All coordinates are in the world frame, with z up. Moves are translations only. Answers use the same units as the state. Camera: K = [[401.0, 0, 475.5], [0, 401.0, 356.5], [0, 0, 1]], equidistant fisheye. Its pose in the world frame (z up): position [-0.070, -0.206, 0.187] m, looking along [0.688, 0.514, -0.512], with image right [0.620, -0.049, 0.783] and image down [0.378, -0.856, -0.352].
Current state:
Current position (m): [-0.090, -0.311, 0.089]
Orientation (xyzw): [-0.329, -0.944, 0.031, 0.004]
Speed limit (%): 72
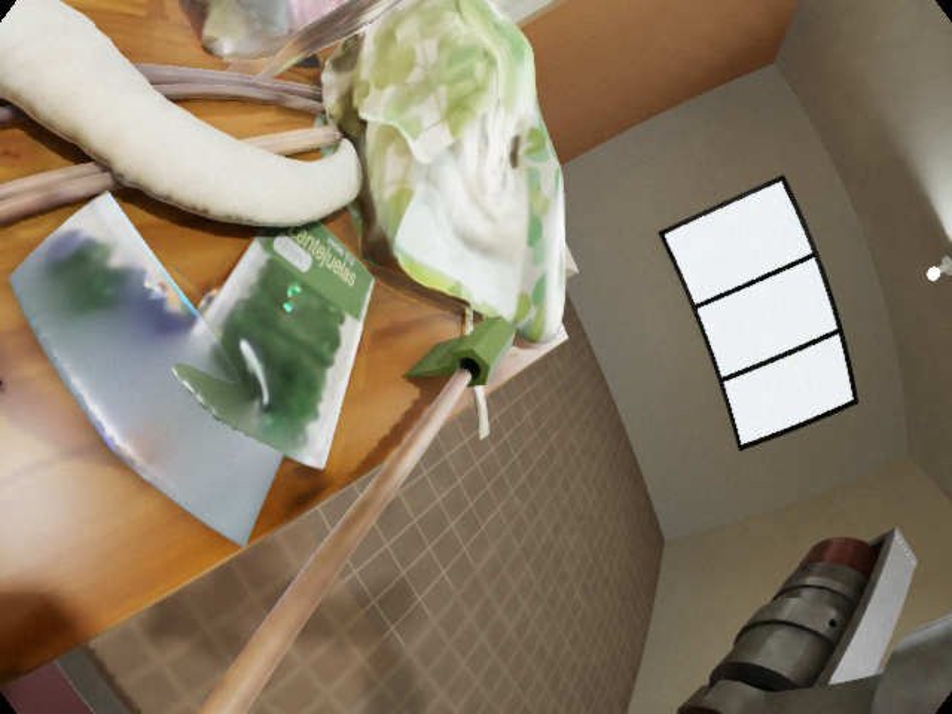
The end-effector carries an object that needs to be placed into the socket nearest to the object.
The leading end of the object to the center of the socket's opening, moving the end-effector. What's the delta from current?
[0.002, 0.004, 0.002]
